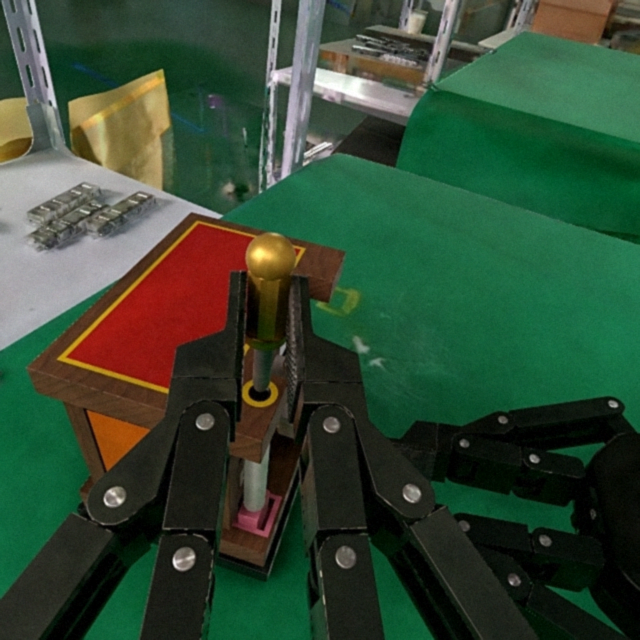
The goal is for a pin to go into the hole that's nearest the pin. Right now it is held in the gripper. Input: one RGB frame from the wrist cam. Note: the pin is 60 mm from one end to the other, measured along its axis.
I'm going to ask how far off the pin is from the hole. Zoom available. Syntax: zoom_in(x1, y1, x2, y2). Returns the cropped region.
zoom_in(190, 320, 290, 420)
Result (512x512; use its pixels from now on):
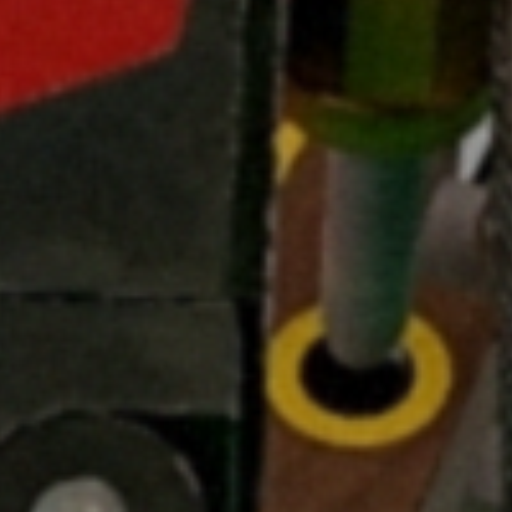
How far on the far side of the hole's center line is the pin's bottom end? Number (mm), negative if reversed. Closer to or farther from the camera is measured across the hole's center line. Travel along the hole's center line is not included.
-2.5
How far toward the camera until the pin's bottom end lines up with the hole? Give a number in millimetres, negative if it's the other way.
-2.5
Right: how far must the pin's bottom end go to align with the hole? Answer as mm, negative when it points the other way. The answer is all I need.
-0.2
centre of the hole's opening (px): x=357, y=371
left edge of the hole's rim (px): x=305, y=369
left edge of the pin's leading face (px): x=324, y=346
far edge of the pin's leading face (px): x=363, y=321
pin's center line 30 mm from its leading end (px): x=388, y=9
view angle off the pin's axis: 42.4 degrees
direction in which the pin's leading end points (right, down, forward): [-0.13, 0.77, 0.62]
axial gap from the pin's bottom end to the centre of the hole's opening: 5.5 mm
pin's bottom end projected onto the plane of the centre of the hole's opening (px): x=358, y=399
